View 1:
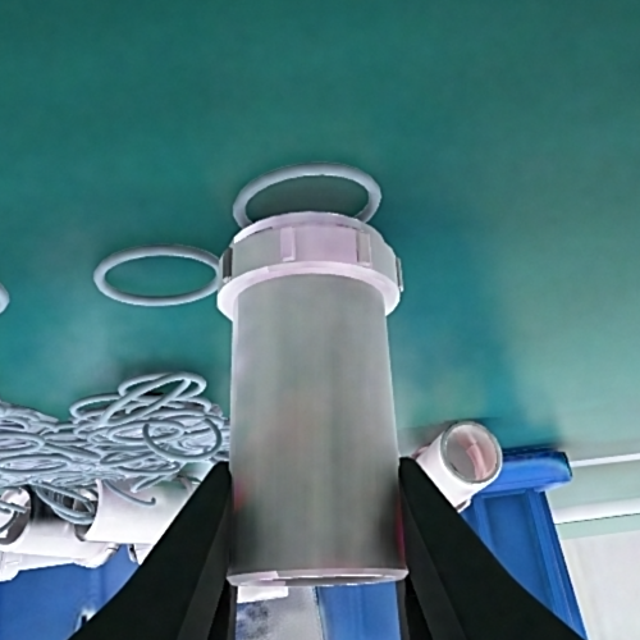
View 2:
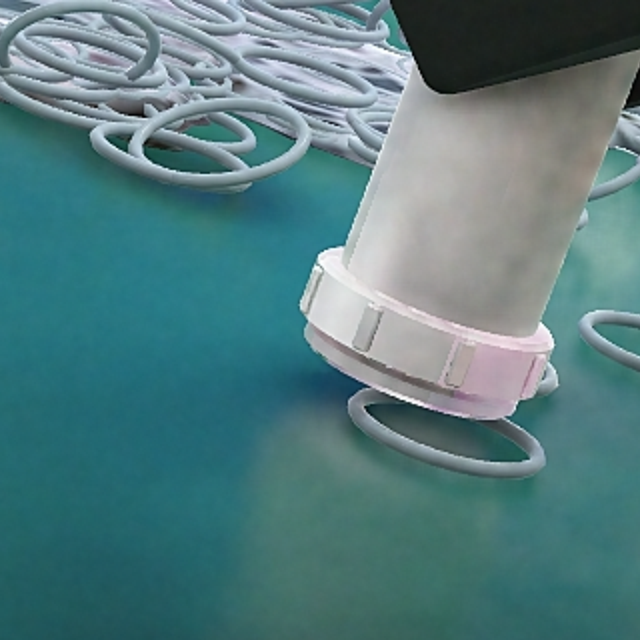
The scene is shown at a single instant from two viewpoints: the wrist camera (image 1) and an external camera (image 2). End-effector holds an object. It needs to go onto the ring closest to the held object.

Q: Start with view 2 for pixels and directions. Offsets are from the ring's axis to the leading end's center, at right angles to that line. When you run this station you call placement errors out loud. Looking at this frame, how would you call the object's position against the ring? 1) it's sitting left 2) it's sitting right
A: 1
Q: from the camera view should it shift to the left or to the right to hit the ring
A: to the right
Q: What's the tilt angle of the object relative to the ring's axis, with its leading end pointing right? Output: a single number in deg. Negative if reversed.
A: -3.6
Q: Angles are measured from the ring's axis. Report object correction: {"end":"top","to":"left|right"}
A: {"end":"top","to":"left"}
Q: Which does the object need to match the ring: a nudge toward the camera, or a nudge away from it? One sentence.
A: It needs a nudge toward the camera.
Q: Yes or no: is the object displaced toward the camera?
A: No
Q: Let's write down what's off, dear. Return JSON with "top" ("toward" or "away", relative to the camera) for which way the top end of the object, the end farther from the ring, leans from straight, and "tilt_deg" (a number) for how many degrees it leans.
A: {"top": "away", "tilt_deg": 3.4}
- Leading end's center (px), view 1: (307, 248)
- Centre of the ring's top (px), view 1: (307, 210)
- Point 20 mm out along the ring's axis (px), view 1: (322, 326)
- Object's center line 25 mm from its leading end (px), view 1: (311, 393)
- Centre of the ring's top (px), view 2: (448, 425)
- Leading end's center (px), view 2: (407, 376)
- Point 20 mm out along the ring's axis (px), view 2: (498, 268)
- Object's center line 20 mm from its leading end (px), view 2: (466, 220)
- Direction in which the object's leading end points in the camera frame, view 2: [-0.35, 0.91, 0.24]
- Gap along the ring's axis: 2.8 mm
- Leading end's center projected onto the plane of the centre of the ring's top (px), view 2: (400, 397)
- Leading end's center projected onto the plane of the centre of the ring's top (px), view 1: (305, 234)
